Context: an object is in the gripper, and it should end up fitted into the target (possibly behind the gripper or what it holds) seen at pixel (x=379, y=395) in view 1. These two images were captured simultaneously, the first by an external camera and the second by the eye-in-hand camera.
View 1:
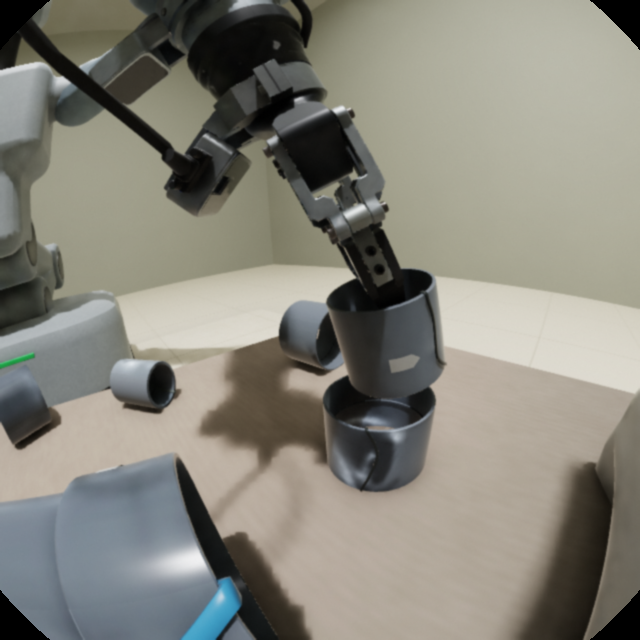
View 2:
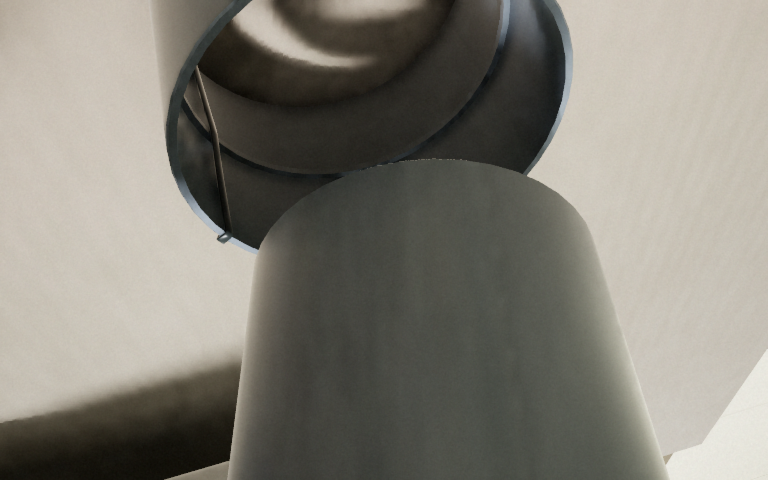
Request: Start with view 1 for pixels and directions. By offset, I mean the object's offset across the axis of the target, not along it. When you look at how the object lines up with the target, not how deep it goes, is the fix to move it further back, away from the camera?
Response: Yes
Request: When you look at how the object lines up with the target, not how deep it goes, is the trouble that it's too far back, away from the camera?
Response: No
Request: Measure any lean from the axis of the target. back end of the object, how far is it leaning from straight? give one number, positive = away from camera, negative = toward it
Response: -9.2°
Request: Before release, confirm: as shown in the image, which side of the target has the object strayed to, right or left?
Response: Right
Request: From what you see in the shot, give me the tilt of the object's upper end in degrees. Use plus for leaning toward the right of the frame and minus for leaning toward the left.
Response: -11.1°
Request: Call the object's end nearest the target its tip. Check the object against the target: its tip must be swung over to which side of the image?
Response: Left
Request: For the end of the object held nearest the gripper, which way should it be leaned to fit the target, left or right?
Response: right
